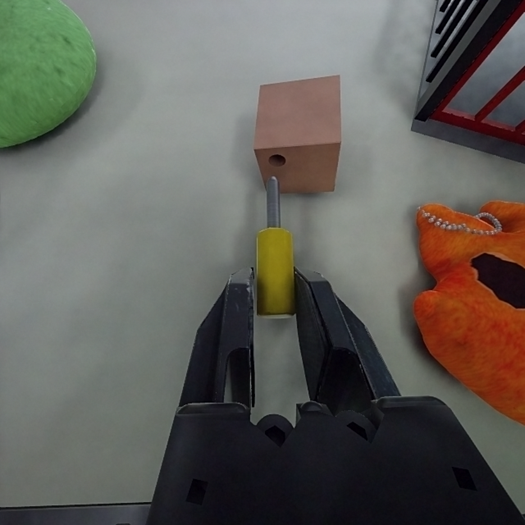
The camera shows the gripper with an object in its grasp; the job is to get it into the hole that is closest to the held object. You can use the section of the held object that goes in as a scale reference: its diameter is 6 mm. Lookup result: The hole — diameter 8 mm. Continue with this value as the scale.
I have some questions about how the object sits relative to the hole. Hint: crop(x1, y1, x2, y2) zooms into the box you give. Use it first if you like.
crop(210, 140, 320, 250)
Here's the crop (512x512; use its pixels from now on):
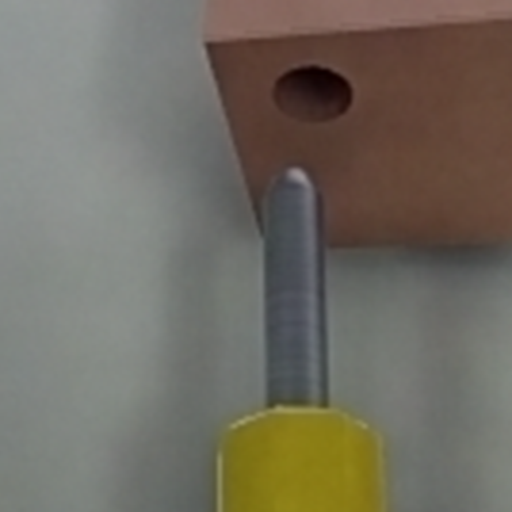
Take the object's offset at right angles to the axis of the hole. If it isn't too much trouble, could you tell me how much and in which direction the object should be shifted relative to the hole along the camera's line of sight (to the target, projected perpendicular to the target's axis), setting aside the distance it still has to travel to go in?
3.0 mm toward the camera
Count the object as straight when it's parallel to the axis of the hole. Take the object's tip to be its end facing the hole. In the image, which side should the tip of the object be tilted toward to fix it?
Right
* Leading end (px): (292, 179)
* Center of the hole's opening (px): (312, 95)
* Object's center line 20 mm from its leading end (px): (296, 359)
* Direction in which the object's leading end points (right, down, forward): [0.00, -0.95, 0.32]
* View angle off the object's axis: 52.3°
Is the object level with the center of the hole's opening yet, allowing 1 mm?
No
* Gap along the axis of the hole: 7.5 mm
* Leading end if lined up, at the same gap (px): (307, 160)
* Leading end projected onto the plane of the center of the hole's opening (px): (297, 115)
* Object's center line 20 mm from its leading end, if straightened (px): (278, 362)
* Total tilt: 5.0°
